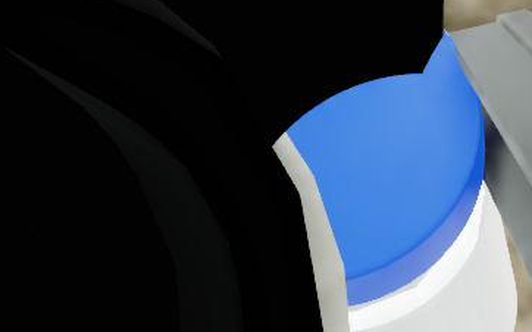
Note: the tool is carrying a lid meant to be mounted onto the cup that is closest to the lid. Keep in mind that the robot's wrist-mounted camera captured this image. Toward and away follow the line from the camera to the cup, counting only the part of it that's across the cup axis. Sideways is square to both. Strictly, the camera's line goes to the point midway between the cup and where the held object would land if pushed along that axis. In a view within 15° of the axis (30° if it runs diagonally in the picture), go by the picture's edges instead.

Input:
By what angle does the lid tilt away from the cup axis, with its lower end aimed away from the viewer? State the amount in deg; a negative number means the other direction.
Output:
4.2
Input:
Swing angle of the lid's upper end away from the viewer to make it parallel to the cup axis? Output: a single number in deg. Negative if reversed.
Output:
4.2
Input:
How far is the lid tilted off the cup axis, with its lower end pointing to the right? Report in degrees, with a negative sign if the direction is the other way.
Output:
-4.9
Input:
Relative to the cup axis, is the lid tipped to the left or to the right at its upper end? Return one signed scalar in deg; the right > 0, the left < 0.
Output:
4.9
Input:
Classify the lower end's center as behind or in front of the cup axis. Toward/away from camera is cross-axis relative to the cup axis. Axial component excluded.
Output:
Behind
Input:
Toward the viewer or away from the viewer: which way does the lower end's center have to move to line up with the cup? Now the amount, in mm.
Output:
Toward, 1.7 mm
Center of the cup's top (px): (347, 192)
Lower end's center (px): (325, 152)
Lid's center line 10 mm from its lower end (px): (313, 121)
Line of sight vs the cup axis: 28.1 degrees
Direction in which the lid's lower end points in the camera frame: [0.16, 0.52, 0.84]
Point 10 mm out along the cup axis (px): (330, 163)
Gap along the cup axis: 10.4 mm
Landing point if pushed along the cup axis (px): (343, 182)
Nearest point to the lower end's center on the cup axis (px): (329, 162)
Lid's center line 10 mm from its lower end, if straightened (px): (305, 120)
